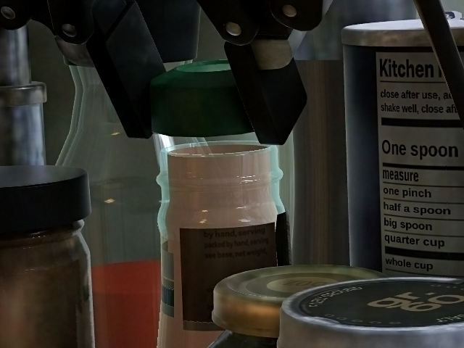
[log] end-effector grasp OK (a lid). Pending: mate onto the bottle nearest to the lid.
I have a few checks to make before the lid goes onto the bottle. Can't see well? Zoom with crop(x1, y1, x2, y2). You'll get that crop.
crop(70, 0, 300, 230)
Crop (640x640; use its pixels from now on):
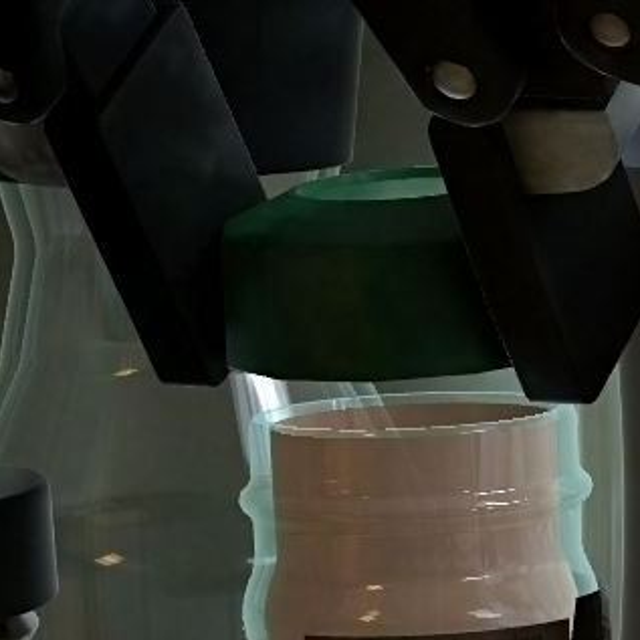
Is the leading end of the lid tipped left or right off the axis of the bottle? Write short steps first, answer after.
Leading end at (416, 345)
10 mm back along its center line: (409, 252)
If it were straight, that would be at (412, 251)
The difference has a component of 3.3 px left
At about 9.43 px/mm, that's 3.3 / 9.43 = 0.3 mm
Its tail end leans asin(0.3 / 10) = 2° that way, so its leading end points right
=> Right
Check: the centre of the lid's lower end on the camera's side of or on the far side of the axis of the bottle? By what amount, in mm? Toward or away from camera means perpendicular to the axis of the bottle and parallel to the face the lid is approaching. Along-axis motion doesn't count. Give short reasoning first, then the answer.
Leading end at (416, 345), bottle at (412, 410)
Gap along the axis ≈ 6.7 mm
Pushed straight on, it lands at (419, 407)
Its miss has a component of 2.0 px away from the camera
Scale that way ≈ 1.09 px/mm
Offset = 2.0 / 1.09 = 1.8 mm
=> 1.8 mm to the far side
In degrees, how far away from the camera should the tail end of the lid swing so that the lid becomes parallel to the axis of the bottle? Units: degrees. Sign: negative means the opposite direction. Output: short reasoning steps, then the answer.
If it were straight, the lid would be seen about 84° from end-on
It's seen about 80° from end-on
Its tail end leans 84 - 80 = 4° towards the camera, so its leading end points away from the camera
=> 4
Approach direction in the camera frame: [0.04, 0.99, 0.13]
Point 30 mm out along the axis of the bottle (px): (400, 127)
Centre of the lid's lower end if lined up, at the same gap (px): (409, 347)
